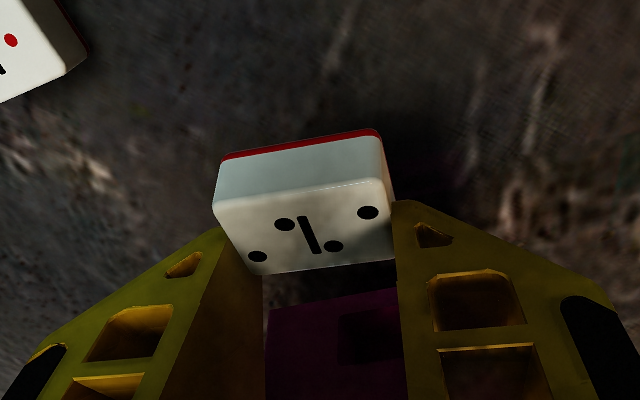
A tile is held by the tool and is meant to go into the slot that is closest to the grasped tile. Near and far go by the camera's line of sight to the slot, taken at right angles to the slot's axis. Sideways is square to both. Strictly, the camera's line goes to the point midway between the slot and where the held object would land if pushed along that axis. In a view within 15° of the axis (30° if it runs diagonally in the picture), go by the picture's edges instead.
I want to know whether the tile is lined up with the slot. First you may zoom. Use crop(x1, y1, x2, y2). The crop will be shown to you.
crop(170, 60, 510, 400)
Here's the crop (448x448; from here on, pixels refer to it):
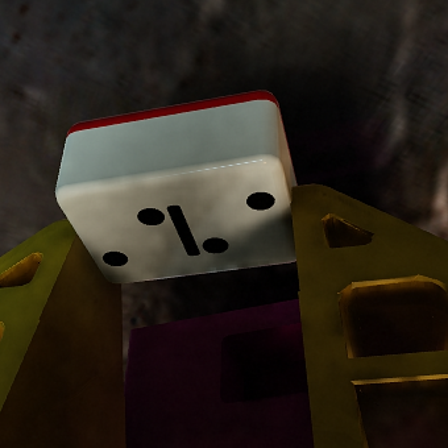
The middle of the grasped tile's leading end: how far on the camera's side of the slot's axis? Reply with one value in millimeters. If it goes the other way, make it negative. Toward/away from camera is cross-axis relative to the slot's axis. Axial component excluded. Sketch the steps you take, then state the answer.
Leading end at (205, 239), slot at (298, 356)
Gap along the axis ≈ 36.3 mm
Pushed straight in, it lands at (275, 359)
Its miss has a component of 8.6 px away from the camera
Scale that way ≈ 4.8 px/mm
Offset = 8.6 / 4.8 = 1.8 mm
So: -1.8
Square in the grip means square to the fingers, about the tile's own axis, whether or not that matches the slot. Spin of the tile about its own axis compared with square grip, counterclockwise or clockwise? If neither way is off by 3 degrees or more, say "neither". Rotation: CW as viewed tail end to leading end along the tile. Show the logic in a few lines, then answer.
Across its leading end, its midline runs from (113, 252) to (301, 226)
Square in the fingers, that would run from (114, 251) to (301, 227)
So it's rolled about 0°
So: neither
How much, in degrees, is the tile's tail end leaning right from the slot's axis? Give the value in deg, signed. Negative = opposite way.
5
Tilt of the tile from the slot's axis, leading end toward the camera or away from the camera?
away
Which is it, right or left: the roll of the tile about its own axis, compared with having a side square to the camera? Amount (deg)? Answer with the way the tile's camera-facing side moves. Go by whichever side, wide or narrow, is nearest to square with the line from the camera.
19 degrees left
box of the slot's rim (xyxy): [220, 309, 387, 404]
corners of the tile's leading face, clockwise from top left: (118, 217), (298, 191), (305, 264), (109, 289)
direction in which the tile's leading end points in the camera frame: [0.25, 0.64, 0.72]
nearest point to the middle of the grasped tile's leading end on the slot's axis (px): (232, 234)
